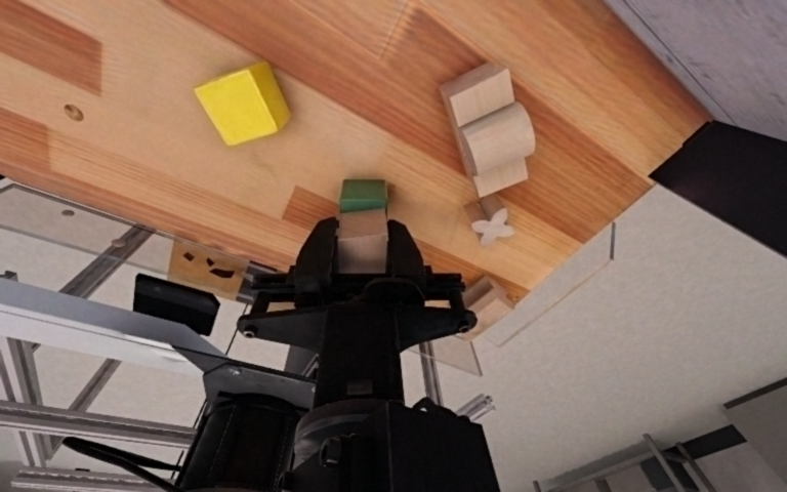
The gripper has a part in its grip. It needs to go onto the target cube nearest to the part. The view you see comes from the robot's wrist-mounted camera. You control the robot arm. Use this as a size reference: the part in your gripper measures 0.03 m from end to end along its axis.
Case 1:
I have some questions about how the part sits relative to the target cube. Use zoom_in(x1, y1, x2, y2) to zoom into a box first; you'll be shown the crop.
zoom_in(300, 150, 410, 260)
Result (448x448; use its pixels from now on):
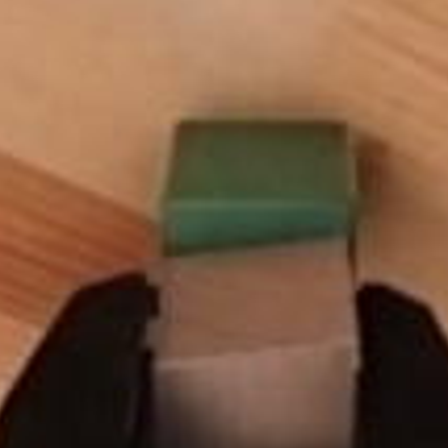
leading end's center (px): (259, 328)
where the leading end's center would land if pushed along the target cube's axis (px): (260, 318)

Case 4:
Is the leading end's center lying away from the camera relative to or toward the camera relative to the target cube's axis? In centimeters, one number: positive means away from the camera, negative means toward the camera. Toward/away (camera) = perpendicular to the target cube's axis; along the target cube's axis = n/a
0.62

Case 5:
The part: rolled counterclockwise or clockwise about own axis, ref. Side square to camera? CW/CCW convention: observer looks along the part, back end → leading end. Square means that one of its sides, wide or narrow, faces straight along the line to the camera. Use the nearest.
counterclockwise

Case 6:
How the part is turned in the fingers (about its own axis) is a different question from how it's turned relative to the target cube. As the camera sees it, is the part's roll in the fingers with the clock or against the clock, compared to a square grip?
against the clock

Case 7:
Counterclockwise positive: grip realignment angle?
-9°
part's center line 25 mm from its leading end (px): (258, 425)
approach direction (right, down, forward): [-0.06, -0.61, 0.79]
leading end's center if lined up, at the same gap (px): (260, 294)

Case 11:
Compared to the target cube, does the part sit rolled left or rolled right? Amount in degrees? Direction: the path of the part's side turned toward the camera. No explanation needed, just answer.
left, 7°

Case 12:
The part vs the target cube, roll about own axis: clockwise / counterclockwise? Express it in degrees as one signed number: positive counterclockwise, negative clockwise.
7
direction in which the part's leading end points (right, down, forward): [-0.08, -0.57, 0.82]
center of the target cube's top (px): (260, 285)
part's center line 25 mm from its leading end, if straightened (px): (255, 431)
